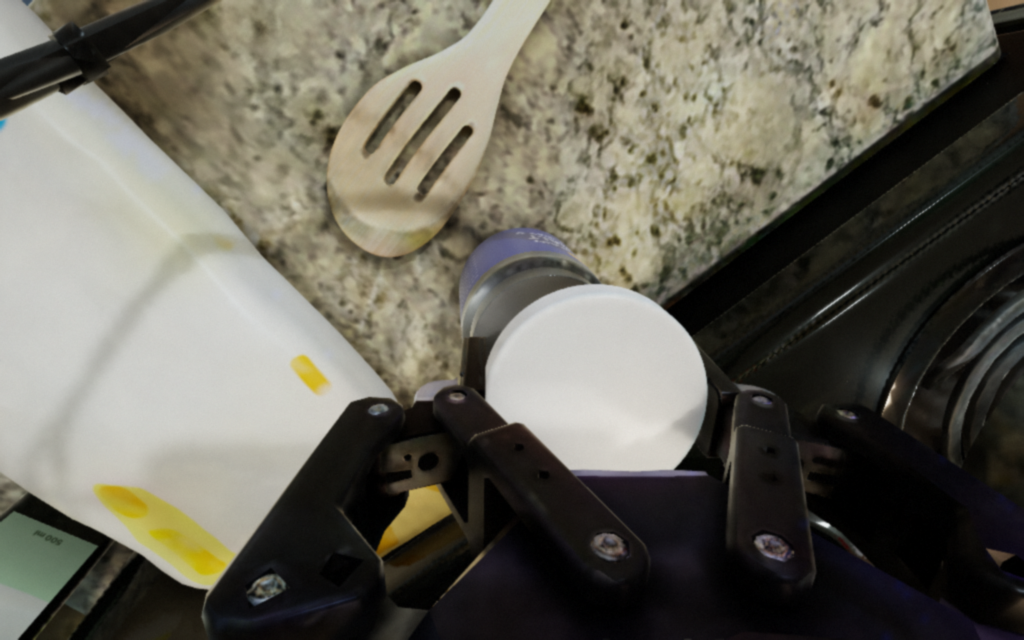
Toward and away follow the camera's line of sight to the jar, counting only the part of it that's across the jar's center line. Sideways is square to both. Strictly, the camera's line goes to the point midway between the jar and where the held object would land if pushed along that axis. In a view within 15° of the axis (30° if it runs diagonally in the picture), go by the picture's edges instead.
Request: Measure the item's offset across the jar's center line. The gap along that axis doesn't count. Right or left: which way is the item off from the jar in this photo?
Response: It's off to the right.
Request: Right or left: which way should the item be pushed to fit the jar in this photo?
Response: It should be pushed to the left.
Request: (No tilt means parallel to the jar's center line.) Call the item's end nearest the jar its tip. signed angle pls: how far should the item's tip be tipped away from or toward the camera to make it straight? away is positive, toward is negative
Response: -7°
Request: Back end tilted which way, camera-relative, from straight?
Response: Toward the camera.
